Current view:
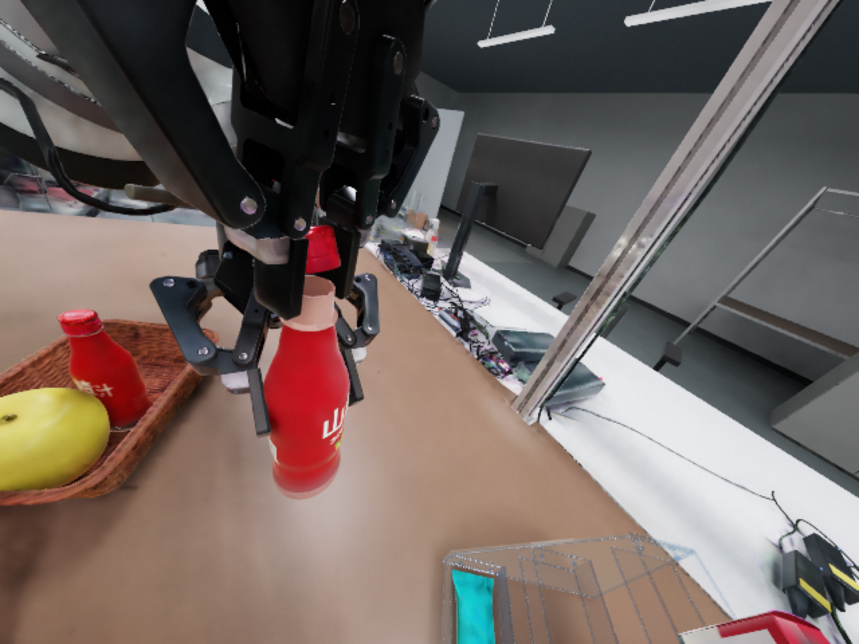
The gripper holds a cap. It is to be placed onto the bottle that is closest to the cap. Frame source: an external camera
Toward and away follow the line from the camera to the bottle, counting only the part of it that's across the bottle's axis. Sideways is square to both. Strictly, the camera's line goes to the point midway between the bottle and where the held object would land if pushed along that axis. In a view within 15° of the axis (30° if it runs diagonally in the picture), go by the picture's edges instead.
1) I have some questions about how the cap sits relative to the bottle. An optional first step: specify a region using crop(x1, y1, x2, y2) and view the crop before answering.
crop(200, 220, 340, 360)
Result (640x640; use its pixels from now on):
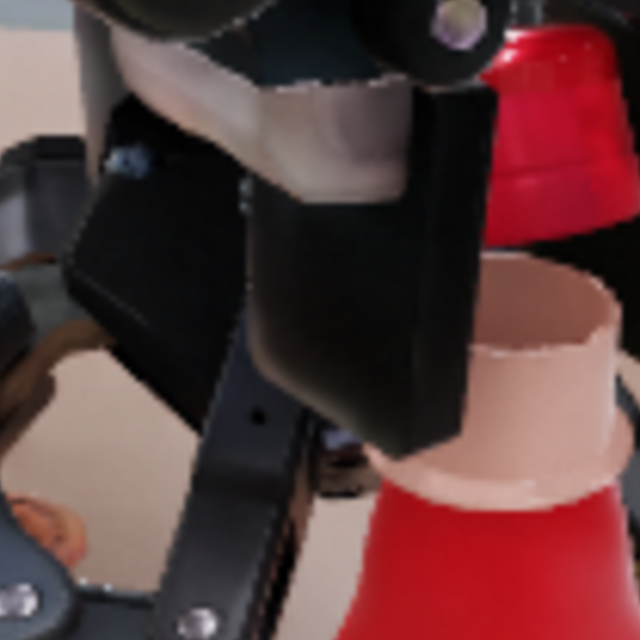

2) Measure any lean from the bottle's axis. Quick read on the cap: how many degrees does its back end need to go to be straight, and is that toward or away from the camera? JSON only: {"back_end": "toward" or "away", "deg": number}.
{"back_end": "toward", "deg": 15}

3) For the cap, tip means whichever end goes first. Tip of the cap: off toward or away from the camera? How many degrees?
Toward, 15°

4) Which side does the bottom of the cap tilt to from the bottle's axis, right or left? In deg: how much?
right, 14 degrees

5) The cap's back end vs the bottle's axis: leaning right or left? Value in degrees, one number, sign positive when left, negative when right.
14

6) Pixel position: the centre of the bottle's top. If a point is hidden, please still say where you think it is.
[506, 298]

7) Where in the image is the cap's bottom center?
[510, 222]

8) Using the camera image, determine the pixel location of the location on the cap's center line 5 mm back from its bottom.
[498, 175]

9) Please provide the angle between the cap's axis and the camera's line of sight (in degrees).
81 degrees

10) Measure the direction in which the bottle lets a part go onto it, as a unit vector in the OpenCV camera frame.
[-0.26, 0.82, 0.51]

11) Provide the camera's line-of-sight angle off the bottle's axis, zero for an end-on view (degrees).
63 degrees

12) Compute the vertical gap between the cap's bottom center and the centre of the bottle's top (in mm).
9 mm

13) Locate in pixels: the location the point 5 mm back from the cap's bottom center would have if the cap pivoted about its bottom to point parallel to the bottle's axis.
[511, 178]

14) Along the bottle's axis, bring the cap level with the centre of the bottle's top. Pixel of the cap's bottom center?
[508, 298]
